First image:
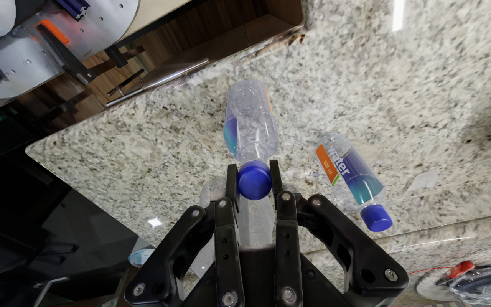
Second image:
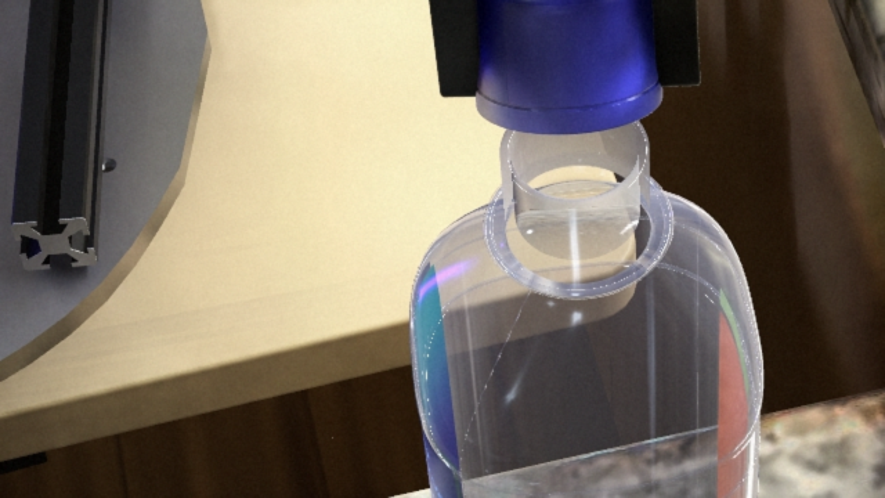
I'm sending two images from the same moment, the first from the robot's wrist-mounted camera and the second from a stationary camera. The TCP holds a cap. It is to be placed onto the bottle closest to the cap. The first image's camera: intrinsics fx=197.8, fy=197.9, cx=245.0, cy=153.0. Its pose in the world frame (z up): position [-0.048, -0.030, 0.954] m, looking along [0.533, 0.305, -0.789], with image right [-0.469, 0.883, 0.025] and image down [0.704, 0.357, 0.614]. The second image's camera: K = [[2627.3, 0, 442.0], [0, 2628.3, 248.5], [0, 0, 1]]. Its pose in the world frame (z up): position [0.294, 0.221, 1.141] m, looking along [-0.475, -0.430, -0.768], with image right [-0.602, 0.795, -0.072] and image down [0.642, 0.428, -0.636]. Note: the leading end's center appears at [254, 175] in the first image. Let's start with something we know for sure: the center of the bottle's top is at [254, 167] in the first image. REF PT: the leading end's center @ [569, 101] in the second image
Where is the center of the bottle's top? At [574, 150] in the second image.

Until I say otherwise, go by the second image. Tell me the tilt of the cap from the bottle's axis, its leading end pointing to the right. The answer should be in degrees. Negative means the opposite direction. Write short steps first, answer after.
Leading end at [569, 101]
10 mm back along its center line: [566, 44]
If it were straight, that would be at [567, 59]
The difference has a component of 0.1 px to the left
At about 6.16 px/mm, that's 0.1 / 6.16 = 0.0 mm
Its tail end leans asin(0.0 / 10) = 0° that way
=> 0
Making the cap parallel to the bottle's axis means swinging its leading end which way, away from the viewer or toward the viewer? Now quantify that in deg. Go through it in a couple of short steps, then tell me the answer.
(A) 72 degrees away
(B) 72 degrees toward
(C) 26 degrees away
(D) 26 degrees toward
If it were straight, the cap would be seen about 43° from end-on
It's seen about 69° from end-on
Its tail end leans 69 - 43 = 26° away from the viewer, so its leading end points toward the viewer
=> C
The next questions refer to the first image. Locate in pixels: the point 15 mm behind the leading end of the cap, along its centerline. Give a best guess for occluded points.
[254, 181]
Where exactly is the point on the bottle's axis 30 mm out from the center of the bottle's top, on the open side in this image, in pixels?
[256, 191]
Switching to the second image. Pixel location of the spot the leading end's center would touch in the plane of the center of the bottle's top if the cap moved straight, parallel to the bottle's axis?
[571, 147]
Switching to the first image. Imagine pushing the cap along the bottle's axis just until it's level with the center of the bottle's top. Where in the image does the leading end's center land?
[253, 167]
